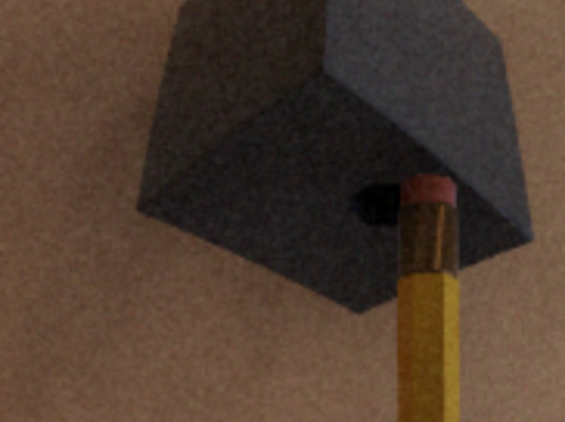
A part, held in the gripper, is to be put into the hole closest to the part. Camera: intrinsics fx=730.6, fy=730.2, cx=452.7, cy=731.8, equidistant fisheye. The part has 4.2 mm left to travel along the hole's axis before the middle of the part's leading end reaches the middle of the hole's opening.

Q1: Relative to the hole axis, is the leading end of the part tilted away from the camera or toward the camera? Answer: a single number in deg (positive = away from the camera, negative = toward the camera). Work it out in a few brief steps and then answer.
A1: If it were straight, the part would be seen about 48° from end-on
It's seen about 68° from end-on
Its tail end leans 68 - 48 = 20° away from the camera, so its leading end points toward the camera
Answer: -20

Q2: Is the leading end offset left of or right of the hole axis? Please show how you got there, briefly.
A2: Leading end at (427, 183), hole at (387, 205)
Gap along the axis ≈ 4.2 mm
Pushed straight in, it lands at (426, 161)
Its miss has a component of 40.8 px right
Scale that way ≈ 7.35 px/mm
Offset = 40.8 / 7.35 = 5.6 mm
Answer: right

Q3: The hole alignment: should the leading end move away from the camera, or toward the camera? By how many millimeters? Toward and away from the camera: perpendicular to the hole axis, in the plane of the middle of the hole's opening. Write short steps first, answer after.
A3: Leading end at (427, 183), hole at (387, 205)
Gap along the axis ≈ 4.2 mm
Pushed straight in, it lands at (426, 161)
Its miss has a component of 41.4 px toward the camera
Scale that way ≈ 4.45 px/mm
Offset = 41.4 / 4.45 = 9.3 mm
Answer: 9.3 mm away
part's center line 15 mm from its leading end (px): (428, 286)
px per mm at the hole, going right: 7.1
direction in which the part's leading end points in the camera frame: [-0.01, -0.93, -0.37]
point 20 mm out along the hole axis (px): (392, 316)
